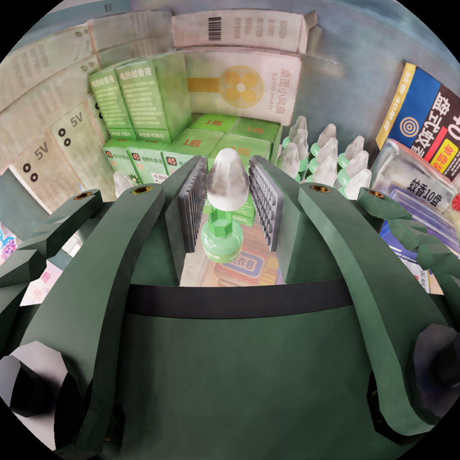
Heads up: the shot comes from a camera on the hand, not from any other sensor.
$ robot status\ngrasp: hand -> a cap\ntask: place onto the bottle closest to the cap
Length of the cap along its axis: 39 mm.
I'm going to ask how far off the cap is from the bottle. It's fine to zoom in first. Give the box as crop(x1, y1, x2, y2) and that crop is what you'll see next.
crop(130, 90, 300, 260)
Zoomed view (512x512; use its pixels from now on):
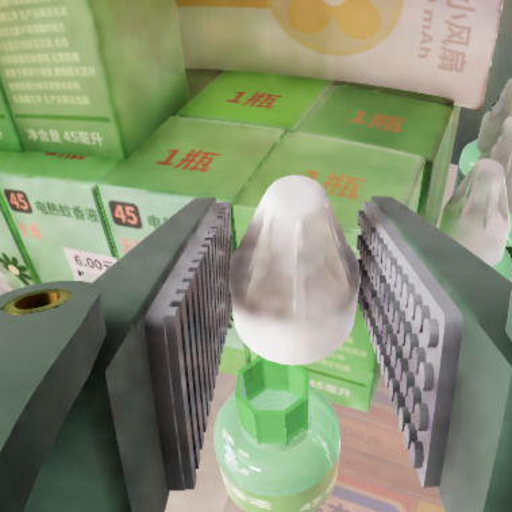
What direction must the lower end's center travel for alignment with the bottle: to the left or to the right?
Left
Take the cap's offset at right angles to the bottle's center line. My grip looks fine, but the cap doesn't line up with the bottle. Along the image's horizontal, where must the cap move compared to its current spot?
To the left of it.
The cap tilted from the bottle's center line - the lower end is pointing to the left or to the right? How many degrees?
1 deg left
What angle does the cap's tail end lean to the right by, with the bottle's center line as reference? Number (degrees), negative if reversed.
1
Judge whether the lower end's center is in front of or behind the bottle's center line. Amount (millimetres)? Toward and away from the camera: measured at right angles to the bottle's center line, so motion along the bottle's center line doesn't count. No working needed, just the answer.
6.1 mm in front
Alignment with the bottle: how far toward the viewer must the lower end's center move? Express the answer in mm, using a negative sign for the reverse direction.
-6.1
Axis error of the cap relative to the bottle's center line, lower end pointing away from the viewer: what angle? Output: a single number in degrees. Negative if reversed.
13
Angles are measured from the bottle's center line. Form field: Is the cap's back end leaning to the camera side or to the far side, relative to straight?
The back end leans 13° to the camera side.
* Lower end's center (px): (293, 310)
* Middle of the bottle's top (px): (272, 384)
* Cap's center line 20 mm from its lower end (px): (294, 258)
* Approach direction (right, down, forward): [0.01, 0.52, 0.85]
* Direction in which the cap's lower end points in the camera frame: [-0.02, 0.32, 0.95]
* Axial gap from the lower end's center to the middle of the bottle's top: 36.5 mm
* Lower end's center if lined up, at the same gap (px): (264, 292)
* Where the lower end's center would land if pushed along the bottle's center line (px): (296, 401)
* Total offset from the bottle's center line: 8.8 mm
